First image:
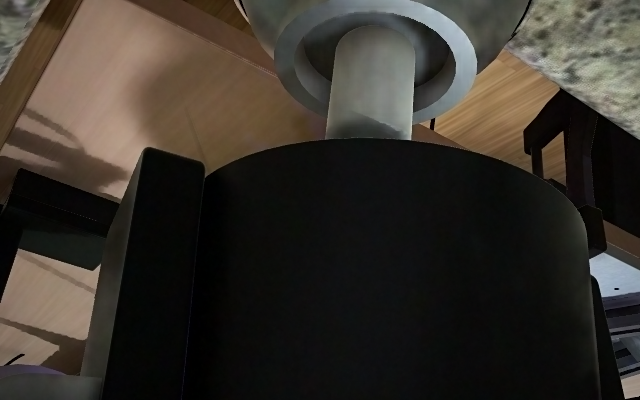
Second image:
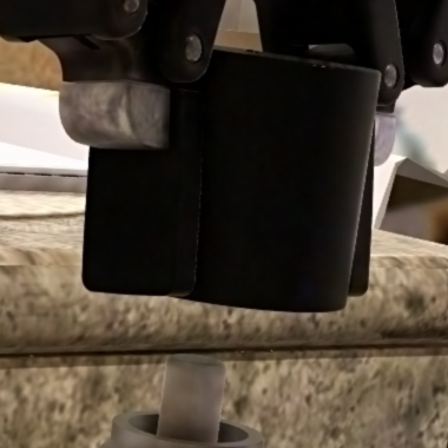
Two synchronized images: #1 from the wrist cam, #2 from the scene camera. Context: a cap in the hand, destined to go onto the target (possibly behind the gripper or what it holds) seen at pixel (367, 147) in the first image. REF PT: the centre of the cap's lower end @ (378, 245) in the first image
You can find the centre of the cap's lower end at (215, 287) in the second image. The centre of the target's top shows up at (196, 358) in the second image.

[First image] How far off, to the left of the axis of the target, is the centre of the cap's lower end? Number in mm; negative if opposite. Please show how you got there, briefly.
Leading end at (378, 245), target at (367, 147)
Gap along the axis ≈ 14.1 mm
Pushed straight on, it lands at (385, 155)
Its miss has a component of 18.7 px to the right
Scale that way ≈ 7.17 px/mm
Offset = 18.7 / 7.17 = 2.6 mm
Final answer: -2.6
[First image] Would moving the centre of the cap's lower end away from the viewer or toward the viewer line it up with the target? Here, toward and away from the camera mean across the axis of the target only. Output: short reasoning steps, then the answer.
The first image: leading end at (378, 245), target at (367, 147)
The second image: leading end at (215, 287), target at (196, 358)
Let g be the gap along the axis, d the offset away from the first image's camera, and s the offset to the right in the first image
s ≈ 2.6 mm
In the first image it looks 12.5 mm out along the axis: 0.83 g + 0.56 d - 0.01 s = 12.5
In the second image it looks 1.9 mm across the axis (right is positive): 0.98 d + 0.19 s = 1.9
Solving: g = 14.1 mm, d = 1.4 mm
Final answer: Toward
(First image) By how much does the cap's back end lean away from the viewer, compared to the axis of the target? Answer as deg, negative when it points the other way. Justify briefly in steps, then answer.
If it were straight, the cap would be seen about 64° from end-on
It's seen about 65° from end-on
Its back end leans 65 - 64 = 1° away from the viewer, so its leading end points toward the viewer
Final answer: +1
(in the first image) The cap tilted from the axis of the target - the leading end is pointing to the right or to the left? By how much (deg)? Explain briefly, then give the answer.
Leading end at (378, 245)
10 mm back along its center line: (374, 317)
If it were straight, that would be at (373, 317)
The difference has a component of 1.2 px to the right
At about 8.06 px/mm, that's 1.2 / 8.06 = 0.1 mm
Its back end leans asin(0.1 / 10) = 1° that way, so its leading end points to the left
Final answer: 1 deg left
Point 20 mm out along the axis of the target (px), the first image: (355, 280)
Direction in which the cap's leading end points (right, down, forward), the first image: [0.09, -0.87, 0.48]
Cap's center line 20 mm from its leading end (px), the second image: (230, 186)
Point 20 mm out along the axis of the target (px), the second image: (209, 258)
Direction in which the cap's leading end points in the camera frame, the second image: [-0.14, 0.98, 0.13]
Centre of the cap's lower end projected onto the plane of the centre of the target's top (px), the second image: (207, 357)
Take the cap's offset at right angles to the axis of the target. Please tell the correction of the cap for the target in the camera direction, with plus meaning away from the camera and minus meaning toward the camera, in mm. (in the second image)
-2.3 mm
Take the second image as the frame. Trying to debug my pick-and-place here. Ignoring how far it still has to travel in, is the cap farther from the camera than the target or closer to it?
Farther
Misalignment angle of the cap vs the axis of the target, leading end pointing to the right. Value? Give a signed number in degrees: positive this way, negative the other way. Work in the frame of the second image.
-1
